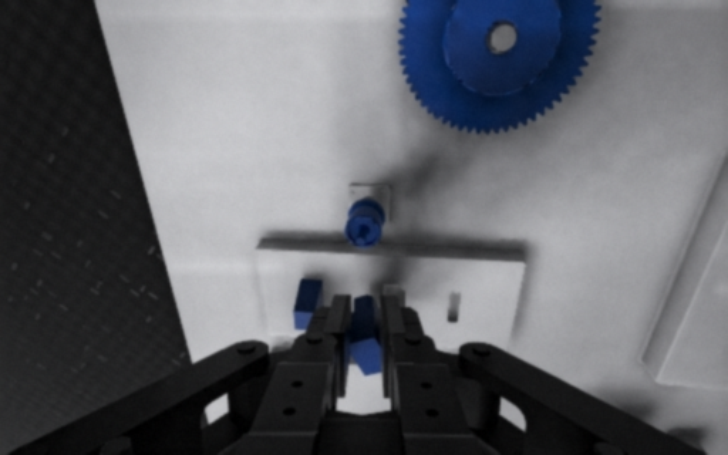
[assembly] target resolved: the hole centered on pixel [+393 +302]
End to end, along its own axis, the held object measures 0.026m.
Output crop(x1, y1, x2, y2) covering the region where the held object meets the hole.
crop(300, 250, 450, 400)
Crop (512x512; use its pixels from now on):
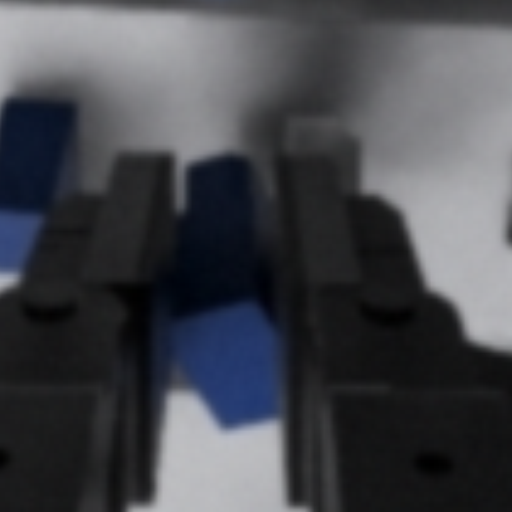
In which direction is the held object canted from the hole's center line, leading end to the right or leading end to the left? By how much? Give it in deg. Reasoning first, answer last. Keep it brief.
Leading end at [238, 198]
20 mm back along its center line: [238, 326]
If it were straight, that would be at [222, 307]
The difference has a component of 18.2 px to the right
At about 8.6 px/mm, that's 18.2 / 8.6 = 2.1 mm
Its tail end leans asin(2.1 / 20) = 6° that way, so its leading end points to the left
Answer: 6 deg left
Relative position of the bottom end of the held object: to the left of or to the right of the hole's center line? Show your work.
Leading end at [238, 198], hole at [321, 179]
Gap along the axis ≈ 6.4 mm
Pushed straight in, it lands at [243, 168]
Its miss has a component of 79.4 px to the left
Scale that way ≈ 7.55 px/mm
Offset = 79.4 / 7.55 = 10.5 mm
Answer: Left
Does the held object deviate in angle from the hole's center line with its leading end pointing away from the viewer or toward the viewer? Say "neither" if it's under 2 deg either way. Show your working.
If it were straight, the held object would be seen about 39° from end-on
It's seen about 47° from end-on
Its tail end leans 47 - 39 = 8° away from the viewer, so its leading end points toward the viewer
Answer: Toward
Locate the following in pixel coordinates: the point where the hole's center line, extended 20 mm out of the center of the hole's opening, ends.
[314, 281]
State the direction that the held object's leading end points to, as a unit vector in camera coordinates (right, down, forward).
[0.01, -0.58, 0.81]
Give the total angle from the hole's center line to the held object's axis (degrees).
10
